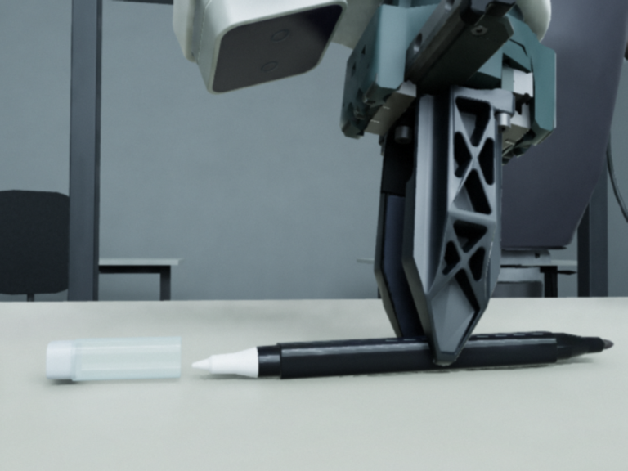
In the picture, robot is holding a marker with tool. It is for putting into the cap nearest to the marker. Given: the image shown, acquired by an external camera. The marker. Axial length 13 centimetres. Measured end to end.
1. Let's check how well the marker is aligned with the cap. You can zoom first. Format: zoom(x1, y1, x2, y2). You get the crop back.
zoom(140, 290, 270, 420)
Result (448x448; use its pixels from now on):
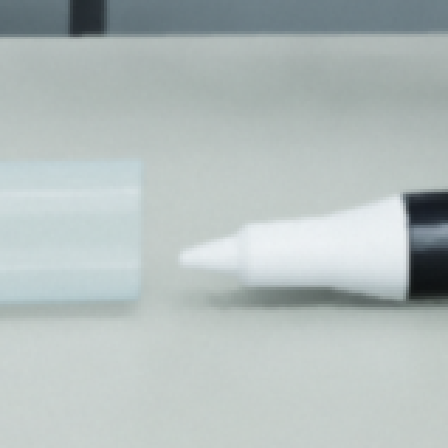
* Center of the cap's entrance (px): [141, 228]
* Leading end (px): [176, 259]
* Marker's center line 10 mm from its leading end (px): [307, 252]
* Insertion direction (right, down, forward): [-0.98, -0.02, -0.21]
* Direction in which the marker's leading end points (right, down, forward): [-0.97, 0.00, -0.23]
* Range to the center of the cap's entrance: 16.4 cm
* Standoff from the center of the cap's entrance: 0.27 cm
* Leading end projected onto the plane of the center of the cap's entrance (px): [140, 260]
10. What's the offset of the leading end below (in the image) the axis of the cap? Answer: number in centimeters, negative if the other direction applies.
+0.24
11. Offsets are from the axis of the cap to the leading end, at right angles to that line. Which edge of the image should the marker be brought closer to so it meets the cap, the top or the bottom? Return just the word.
top
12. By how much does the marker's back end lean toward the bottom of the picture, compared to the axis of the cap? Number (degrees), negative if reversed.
-1
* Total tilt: 2°
